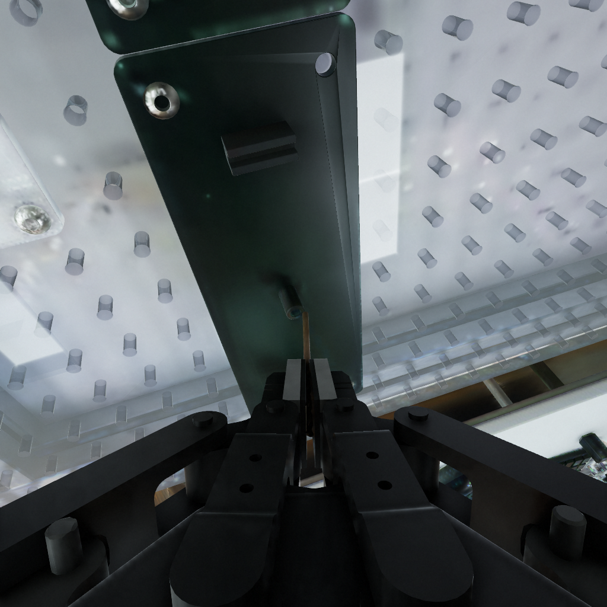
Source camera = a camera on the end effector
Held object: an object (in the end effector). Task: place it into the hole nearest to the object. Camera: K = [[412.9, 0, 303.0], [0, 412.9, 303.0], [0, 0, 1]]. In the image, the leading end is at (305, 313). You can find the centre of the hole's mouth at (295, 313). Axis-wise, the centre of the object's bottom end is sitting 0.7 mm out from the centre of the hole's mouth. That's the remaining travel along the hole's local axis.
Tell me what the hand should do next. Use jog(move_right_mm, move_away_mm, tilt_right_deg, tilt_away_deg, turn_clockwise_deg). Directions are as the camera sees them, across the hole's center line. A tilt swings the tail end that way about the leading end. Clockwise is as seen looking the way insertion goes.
jog(-3.8, -1.6, 13, 9, 0)
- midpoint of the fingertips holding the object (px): (308, 391)
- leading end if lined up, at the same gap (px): (296, 314)
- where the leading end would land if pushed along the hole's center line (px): (304, 312)
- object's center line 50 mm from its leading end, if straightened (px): (347, 412)
